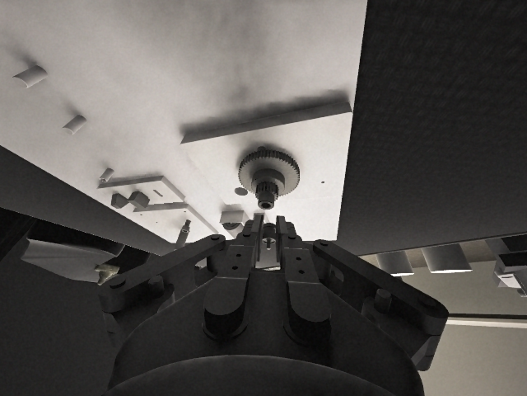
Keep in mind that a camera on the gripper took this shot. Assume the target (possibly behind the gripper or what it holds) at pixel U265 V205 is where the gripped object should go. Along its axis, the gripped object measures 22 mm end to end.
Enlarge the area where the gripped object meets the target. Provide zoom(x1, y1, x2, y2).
zoom(230, 180, 330, 280)
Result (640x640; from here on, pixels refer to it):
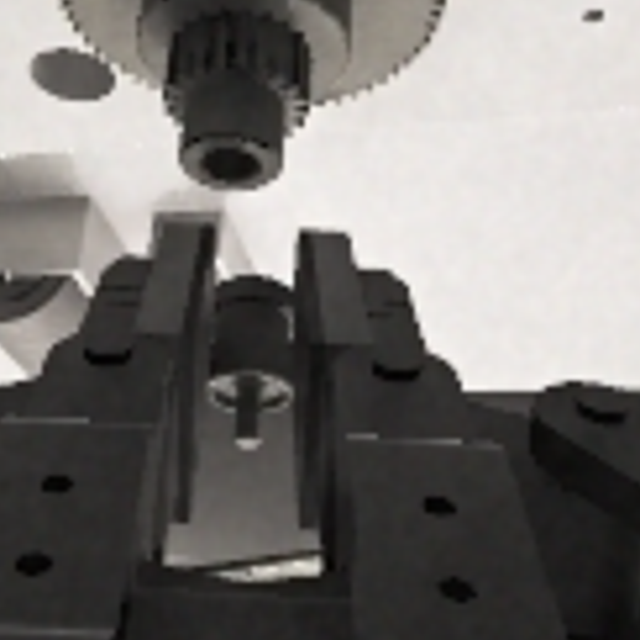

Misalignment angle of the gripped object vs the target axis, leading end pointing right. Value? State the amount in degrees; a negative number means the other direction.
-1.2

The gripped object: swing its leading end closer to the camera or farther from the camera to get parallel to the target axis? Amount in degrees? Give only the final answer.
4.8° closer

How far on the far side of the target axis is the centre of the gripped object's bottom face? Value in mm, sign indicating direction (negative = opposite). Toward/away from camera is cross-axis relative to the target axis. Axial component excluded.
9.2

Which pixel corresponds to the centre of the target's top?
[230, 166]

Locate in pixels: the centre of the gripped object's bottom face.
[253, 299]

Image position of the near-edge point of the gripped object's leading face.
[256, 273]

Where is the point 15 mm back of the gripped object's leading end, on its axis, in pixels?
[248, 396]

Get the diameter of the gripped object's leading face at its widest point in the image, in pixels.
96

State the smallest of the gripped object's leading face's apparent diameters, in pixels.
50

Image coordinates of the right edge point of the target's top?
[283, 170]

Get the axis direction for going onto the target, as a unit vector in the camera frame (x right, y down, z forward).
[0.09, -0.82, 0.57]

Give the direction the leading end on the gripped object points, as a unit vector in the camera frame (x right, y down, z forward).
[0.07, -0.77, 0.63]

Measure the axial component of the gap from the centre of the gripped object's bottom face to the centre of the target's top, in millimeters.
16.1

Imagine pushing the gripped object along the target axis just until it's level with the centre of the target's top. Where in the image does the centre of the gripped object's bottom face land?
[261, 201]

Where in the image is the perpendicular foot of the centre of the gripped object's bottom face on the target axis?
[220, 265]

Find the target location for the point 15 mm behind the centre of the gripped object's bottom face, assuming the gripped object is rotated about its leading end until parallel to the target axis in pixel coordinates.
[246, 400]

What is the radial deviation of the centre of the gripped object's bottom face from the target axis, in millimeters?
10.5
